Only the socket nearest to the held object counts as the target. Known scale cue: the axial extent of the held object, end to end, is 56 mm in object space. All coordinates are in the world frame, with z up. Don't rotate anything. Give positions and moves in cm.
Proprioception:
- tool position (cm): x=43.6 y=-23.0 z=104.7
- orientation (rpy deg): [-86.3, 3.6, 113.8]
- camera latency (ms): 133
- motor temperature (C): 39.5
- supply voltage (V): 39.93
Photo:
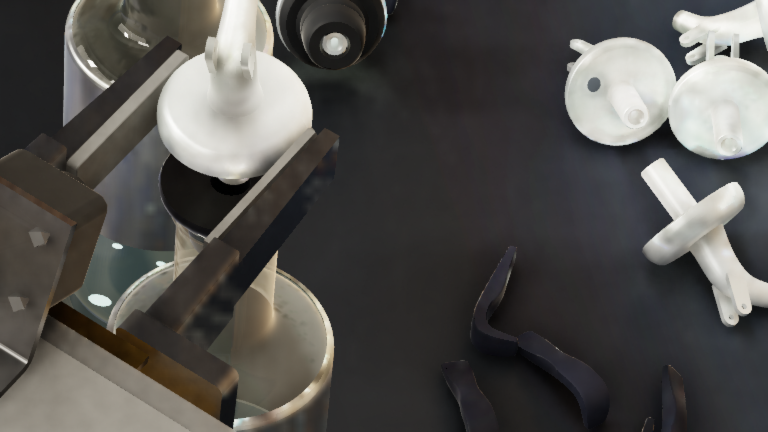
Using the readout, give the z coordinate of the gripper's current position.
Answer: 104.7 cm
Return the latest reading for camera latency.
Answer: 133 ms
